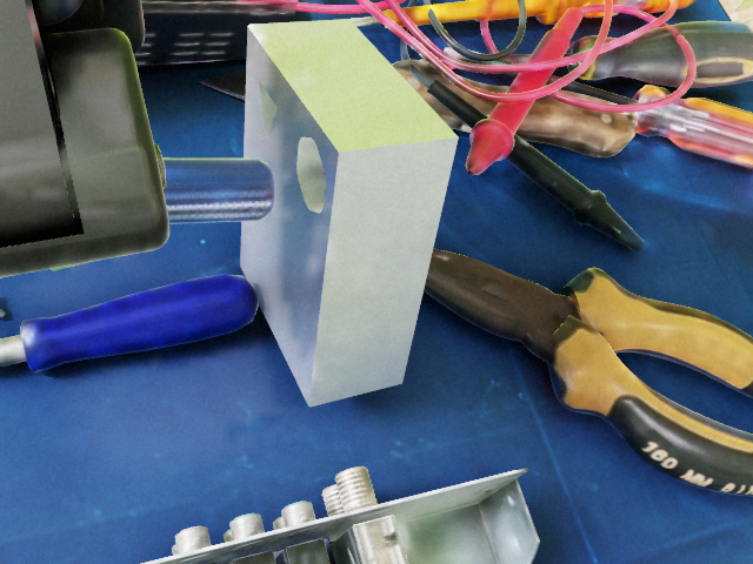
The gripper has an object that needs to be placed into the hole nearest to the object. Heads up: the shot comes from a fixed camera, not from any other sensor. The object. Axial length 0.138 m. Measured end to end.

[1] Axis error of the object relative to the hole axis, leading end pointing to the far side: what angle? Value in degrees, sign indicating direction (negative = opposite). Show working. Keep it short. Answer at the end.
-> Leading end at (267,189)
20 mm back along its center line: (187,190)
If it were straight, that would be at (186,200)
The difference has a component of 1.5 px to the near side
At about 0.85 px/mm, that's 1.5 / 0.85 = 1.8 mm
Its back end leans asin(1.8 / 20) = 5° that way, so its leading end points to the far side
Answer: +5
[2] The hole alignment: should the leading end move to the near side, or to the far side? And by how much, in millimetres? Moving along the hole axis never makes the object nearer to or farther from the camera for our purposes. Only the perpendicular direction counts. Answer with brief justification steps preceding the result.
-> Leading end at (267,189), hole at (310,175)
Gap along the axis ≈ 9.9 mm
Pushed straight in, it lands at (305,184)
Its miss has a component of 6.7 px to the far side
Scale that way ≈ 1.36 px/mm
Offset = 6.7 / 1.36 = 4.9 mm
Answer: 4.9 mm to the near side
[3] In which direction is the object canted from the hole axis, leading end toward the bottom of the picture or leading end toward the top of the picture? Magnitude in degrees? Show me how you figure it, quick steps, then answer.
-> Leading end at (267,189)
20 mm back along its center line: (187,190)
If it were straight, that would be at (186,200)
The difference has a component of 9.7 px toward the top of the picture
At about 4.29 px/mm, that's 9.7 / 4.29 = 2.3 mm
Its back end leans asin(2.3 / 20) = 7° that way, so its leading end points toward the bottom of the picture
Answer: 7° down
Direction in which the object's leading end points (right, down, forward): [0.87, -0.07, 0.48]
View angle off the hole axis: 70°
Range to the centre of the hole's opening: 20.0 cm
